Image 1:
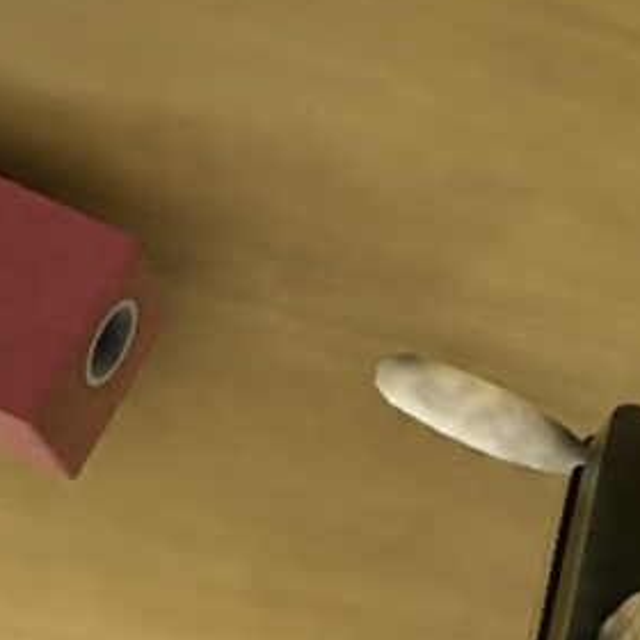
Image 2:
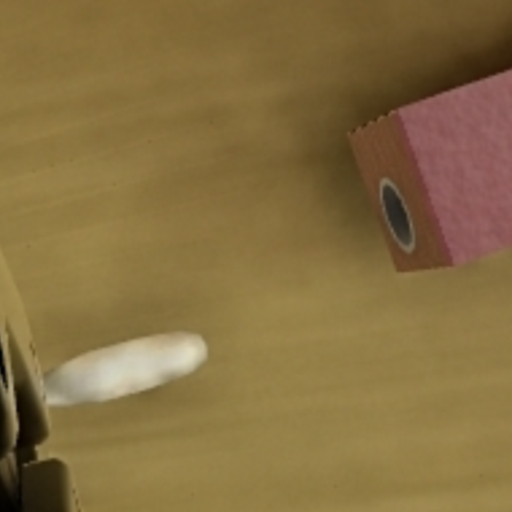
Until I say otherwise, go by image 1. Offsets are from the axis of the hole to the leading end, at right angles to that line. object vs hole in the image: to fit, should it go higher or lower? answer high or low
low
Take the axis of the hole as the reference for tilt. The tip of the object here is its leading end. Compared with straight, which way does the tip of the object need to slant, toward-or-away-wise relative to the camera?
Away from the camera
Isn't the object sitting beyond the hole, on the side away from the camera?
No
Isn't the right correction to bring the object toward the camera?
No
